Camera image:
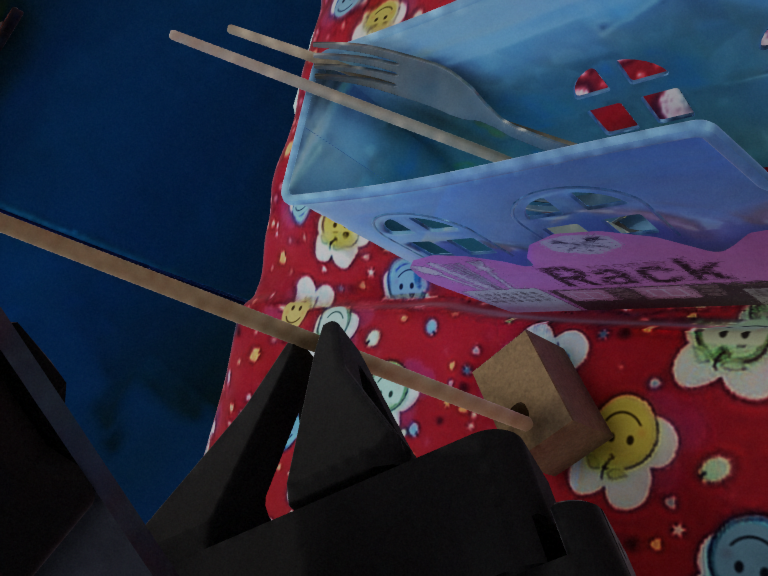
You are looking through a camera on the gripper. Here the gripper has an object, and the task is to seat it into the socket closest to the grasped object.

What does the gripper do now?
Shift the object 2.2 mm up in the image and 6.7 mm farther from the camera. Then slide it straight in.
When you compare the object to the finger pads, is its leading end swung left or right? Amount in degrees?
right, 20°
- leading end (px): (528, 424)
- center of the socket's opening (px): (518, 414)
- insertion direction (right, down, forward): [0.69, 0.33, 0.64]
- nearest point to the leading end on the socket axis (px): (515, 413)
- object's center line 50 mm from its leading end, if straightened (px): (436, 391)
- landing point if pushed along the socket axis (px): (531, 425)
